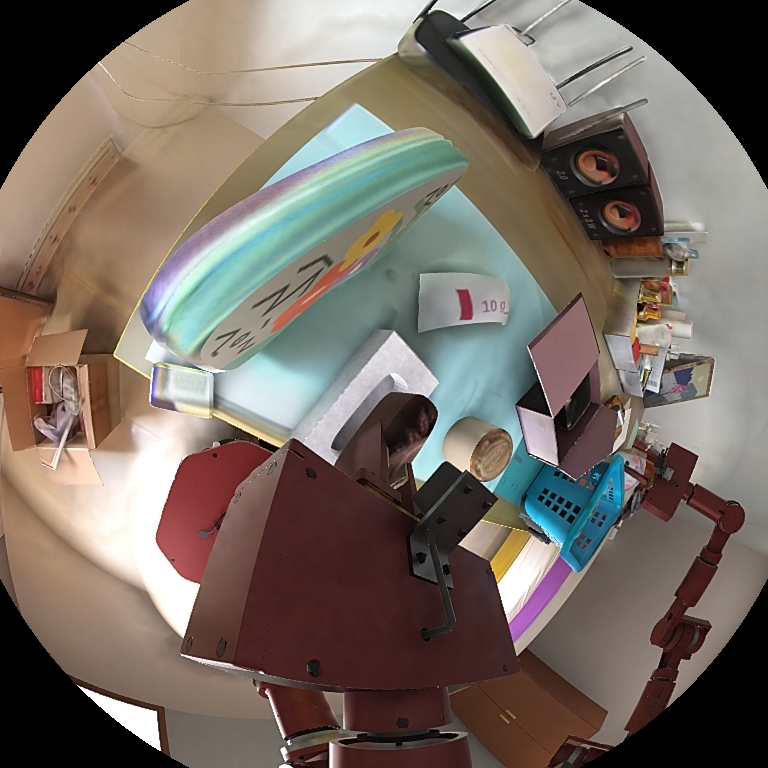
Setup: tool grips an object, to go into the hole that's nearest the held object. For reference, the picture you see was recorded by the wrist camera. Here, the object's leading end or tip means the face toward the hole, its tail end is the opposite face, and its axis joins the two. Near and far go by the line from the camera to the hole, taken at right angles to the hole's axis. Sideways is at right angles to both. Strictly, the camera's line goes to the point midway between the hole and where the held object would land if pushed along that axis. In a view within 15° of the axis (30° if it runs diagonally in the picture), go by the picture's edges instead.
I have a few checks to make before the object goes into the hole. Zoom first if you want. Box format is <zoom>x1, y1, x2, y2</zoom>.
<zoom>280, 310, 490, 520</zoom>
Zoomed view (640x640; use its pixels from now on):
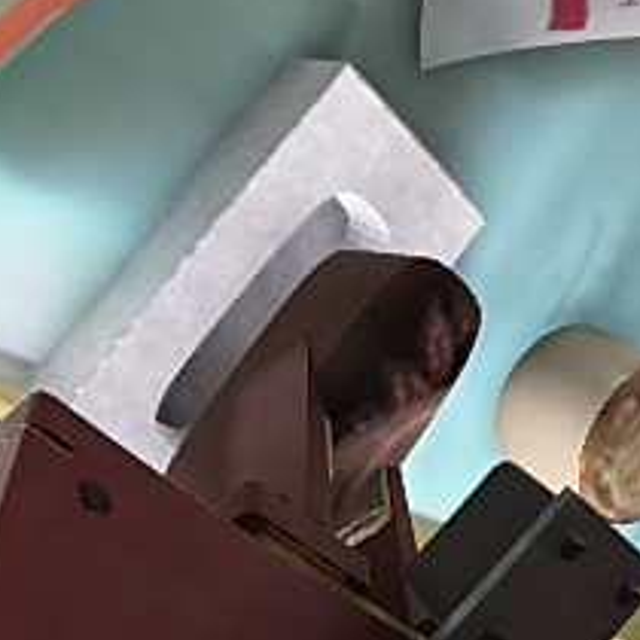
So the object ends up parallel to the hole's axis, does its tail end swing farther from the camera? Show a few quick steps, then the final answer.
If it were straight, the object would be seen about 33° from end-on
It's seen about 26° from end-on
Its tail end leans 33 - 26 = 7° closer to the camera, so its leading end points farther from the camera
Answer: Yes
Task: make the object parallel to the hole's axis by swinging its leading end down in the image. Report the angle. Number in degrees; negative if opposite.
-7
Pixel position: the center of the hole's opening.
(275,329)
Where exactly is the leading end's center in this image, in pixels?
(280,396)
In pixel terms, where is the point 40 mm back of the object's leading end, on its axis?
(359,436)
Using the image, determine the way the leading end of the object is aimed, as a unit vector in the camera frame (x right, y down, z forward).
[-0.43, -0.03, 0.90]
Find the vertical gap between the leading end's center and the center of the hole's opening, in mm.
19.0 mm
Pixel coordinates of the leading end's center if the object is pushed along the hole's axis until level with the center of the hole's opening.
(249,370)
